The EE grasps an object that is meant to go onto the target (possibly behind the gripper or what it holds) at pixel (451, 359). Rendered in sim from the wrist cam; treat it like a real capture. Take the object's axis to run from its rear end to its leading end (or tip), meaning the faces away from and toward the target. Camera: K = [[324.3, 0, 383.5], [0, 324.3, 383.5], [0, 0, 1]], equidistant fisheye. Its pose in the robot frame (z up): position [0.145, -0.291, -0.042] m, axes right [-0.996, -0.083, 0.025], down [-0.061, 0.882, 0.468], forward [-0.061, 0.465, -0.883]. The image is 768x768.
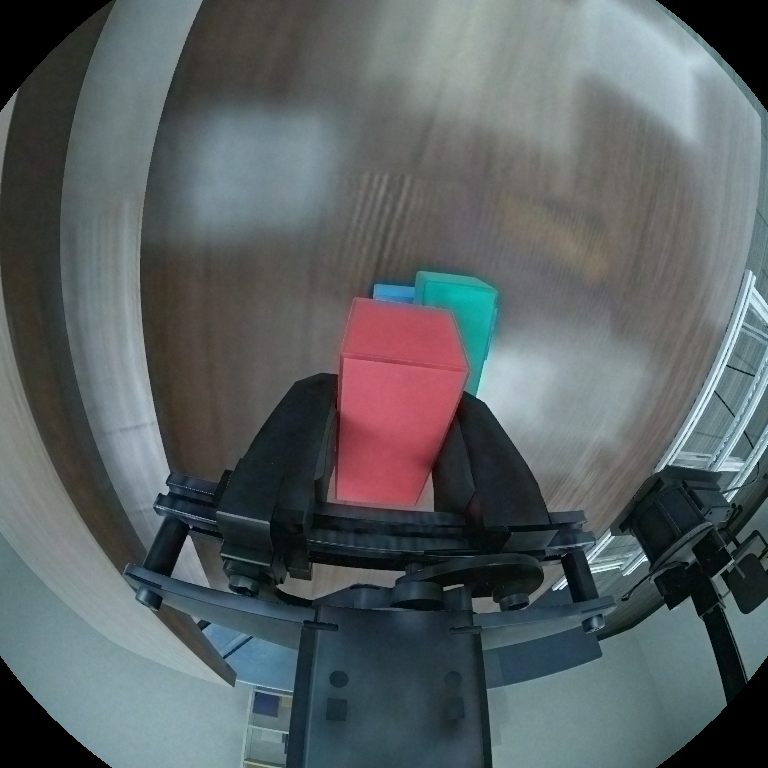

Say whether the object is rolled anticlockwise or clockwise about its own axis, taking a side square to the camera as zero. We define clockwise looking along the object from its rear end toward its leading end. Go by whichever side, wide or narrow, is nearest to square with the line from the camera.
Clockwise
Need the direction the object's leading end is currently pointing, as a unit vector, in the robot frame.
[-0.03, -0.20, -0.98]
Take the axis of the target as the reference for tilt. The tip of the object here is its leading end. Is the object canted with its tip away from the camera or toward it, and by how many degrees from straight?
Tip toward the camera, 10°
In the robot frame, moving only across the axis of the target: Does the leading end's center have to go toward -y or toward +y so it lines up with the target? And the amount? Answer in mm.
-y, 2 mm
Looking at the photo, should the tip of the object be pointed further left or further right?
It should be pointed further left.
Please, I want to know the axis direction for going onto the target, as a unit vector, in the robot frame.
[0.00, 0.00, -1.00]
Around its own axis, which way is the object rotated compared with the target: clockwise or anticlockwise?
Clockwise
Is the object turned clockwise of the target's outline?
Yes.
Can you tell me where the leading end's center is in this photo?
[389, 383]
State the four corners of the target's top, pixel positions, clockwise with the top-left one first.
[425, 280], [500, 290], [470, 423], [406, 420]
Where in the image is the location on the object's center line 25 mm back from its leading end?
[387, 440]
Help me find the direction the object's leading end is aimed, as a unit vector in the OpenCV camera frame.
[0.03, -0.64, 0.77]
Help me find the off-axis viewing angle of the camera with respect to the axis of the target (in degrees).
27 deg
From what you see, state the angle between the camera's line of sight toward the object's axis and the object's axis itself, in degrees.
39 deg
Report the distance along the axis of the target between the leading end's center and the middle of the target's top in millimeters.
20 mm
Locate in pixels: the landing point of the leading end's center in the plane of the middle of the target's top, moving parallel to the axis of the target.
[387, 359]
